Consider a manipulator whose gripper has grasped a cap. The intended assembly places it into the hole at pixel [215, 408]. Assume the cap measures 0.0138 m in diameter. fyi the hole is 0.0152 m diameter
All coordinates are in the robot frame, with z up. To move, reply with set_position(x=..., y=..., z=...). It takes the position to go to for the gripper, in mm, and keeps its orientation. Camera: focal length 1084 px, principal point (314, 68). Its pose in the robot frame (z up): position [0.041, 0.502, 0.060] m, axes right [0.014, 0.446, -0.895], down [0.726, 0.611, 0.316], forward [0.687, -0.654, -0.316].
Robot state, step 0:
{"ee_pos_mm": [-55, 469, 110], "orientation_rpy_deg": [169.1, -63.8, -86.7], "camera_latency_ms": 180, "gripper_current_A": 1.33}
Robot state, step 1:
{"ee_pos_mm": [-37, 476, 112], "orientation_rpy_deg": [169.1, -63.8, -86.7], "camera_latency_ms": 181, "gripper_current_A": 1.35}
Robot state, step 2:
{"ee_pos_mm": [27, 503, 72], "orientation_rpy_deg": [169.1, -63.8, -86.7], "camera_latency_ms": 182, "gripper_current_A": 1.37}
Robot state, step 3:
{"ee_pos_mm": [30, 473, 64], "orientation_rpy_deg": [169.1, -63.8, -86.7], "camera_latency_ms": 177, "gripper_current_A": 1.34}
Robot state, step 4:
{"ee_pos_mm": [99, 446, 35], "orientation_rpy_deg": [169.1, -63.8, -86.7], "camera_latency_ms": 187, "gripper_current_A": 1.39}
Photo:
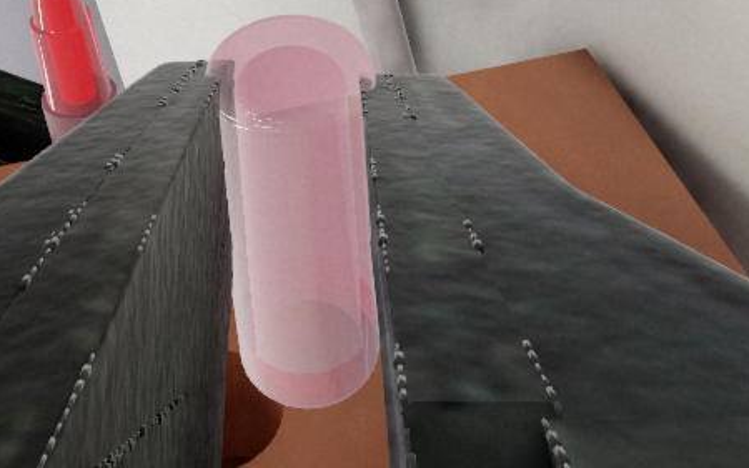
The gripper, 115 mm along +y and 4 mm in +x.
set_position(x=103, y=561, z=35)

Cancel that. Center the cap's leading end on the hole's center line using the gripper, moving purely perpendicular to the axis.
set_position(x=99, y=438, z=44)
